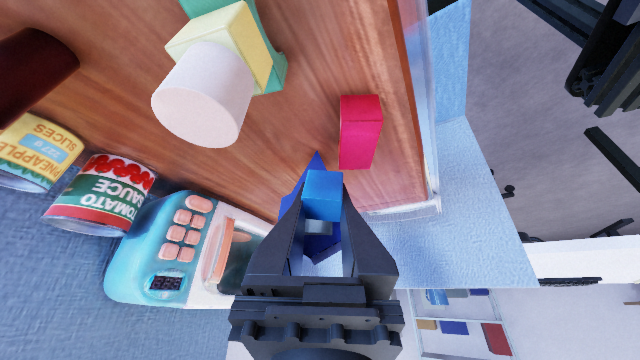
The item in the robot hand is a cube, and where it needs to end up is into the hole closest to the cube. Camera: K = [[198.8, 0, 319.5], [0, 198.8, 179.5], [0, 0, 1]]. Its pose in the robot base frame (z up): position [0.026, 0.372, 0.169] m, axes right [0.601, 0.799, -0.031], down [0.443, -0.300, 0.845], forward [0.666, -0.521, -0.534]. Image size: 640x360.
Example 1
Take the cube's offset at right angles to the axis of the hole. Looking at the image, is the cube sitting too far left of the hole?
No
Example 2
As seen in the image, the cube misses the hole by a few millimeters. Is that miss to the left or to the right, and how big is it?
To the right, 11.4 mm
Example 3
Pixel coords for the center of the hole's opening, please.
(312, 215)
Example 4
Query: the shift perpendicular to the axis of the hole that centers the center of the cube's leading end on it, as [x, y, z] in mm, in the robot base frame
[-5.6, -8.9, 4.8]
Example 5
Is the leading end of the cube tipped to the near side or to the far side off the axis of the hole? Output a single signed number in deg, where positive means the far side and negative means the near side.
-9
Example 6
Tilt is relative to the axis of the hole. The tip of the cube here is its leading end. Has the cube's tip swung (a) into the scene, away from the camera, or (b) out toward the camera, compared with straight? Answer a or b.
b
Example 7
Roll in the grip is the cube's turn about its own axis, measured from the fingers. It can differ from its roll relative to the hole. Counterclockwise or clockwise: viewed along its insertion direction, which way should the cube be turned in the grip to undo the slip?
It should be turned counterclockwise in the grip.
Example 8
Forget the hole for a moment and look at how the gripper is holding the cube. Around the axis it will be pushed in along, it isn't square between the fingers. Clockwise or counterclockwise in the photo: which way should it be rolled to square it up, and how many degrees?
counterclockwise, 6 degrees
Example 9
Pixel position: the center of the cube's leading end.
(324, 206)
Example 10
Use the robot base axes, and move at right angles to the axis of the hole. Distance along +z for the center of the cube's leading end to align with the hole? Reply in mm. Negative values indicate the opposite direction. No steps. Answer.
4.8
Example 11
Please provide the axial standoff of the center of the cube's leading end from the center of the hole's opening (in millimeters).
9.1
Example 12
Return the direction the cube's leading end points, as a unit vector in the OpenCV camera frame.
[0.02, 0.68, 0.73]
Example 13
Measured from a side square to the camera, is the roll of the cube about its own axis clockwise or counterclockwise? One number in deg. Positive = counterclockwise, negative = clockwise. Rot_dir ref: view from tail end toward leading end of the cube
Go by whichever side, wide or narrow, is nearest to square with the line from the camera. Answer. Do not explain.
-7
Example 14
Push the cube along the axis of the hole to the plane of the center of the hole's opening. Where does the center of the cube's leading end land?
(324, 210)
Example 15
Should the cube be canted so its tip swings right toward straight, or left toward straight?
Right
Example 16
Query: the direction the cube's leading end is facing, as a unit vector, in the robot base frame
[0.80, -0.57, 0.18]
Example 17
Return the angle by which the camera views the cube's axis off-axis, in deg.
35
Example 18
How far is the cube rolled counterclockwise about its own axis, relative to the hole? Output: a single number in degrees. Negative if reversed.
-5
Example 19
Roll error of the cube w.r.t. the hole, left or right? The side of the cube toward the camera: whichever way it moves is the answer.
left
